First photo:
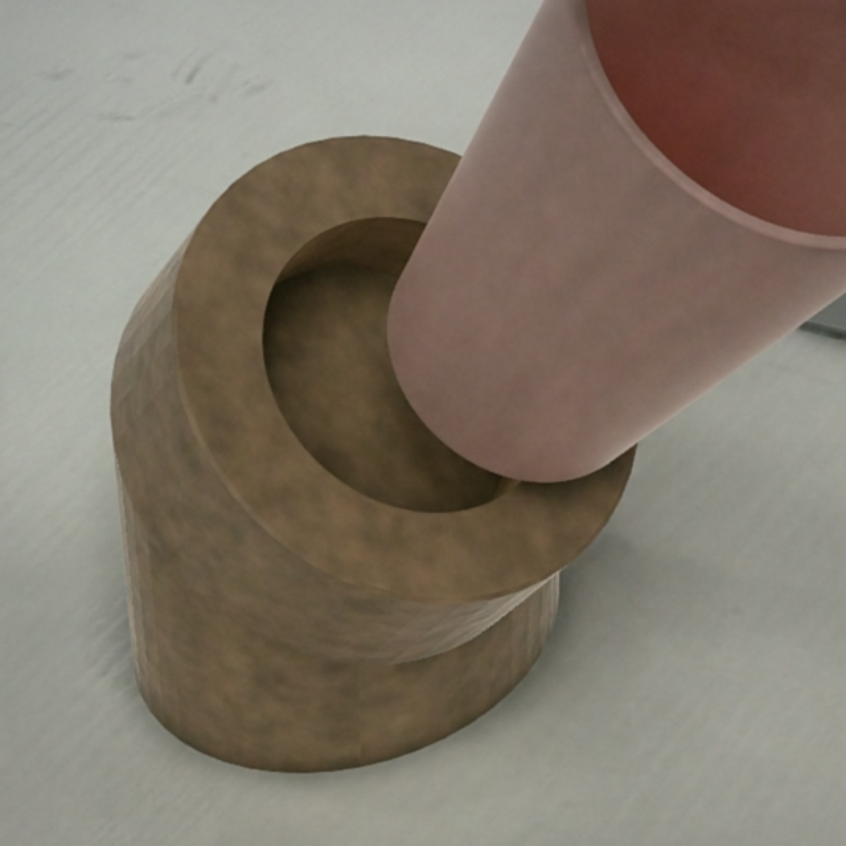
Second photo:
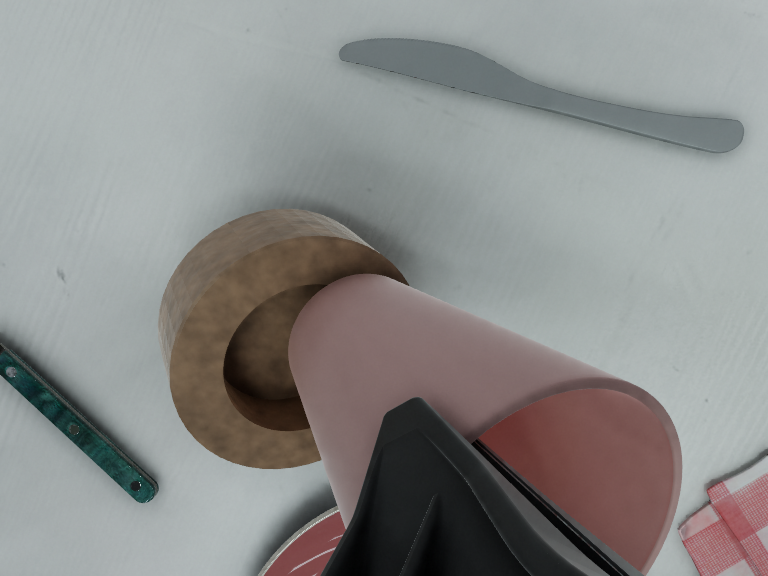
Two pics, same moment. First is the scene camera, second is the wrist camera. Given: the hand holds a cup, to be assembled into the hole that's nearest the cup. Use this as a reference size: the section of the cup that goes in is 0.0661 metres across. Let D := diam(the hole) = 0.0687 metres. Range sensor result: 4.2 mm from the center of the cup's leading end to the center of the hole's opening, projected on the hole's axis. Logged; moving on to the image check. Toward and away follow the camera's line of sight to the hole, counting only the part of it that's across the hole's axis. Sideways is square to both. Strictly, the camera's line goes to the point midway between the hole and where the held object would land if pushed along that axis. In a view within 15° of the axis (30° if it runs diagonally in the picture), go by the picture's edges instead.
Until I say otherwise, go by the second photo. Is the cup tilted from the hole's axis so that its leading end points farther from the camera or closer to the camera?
Farther
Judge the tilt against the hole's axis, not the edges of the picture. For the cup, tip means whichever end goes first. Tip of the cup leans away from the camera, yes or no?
Yes
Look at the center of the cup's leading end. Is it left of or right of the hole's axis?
Right
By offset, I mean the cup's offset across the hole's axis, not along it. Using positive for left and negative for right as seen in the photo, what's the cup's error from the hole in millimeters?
-22 mm
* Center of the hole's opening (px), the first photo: (412, 362)
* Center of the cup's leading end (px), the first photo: (515, 358)
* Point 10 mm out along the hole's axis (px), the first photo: (431, 344)
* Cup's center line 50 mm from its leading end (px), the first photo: (612, 245)
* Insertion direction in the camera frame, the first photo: [-0.39, 0.37, 0.84]
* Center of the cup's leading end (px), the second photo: (357, 341)
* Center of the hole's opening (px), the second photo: (306, 360)
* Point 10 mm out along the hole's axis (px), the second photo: (314, 372)
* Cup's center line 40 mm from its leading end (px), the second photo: (396, 383)
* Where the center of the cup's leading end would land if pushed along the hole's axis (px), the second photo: (353, 337)
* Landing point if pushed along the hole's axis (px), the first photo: (507, 365)
